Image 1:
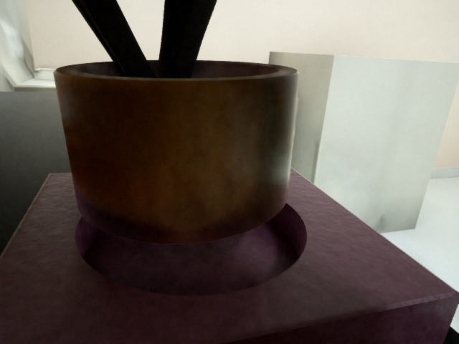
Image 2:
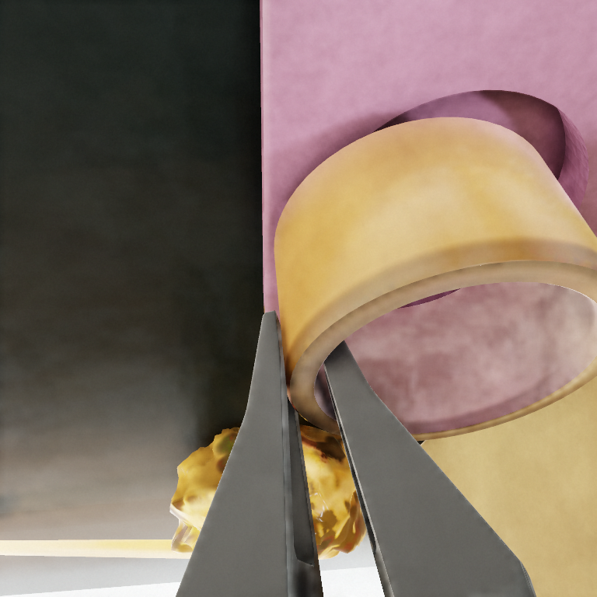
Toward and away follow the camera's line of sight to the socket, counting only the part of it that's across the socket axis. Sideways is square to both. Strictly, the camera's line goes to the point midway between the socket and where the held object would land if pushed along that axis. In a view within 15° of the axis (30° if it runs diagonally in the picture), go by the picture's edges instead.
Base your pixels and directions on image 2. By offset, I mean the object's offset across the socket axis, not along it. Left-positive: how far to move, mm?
-12.9 mm
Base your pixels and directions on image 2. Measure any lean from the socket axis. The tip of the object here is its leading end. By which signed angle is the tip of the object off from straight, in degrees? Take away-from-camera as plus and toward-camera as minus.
-3.1°
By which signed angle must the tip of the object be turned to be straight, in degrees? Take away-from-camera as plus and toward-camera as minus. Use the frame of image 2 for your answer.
+3.1°
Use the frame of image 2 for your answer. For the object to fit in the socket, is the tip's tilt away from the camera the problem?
No
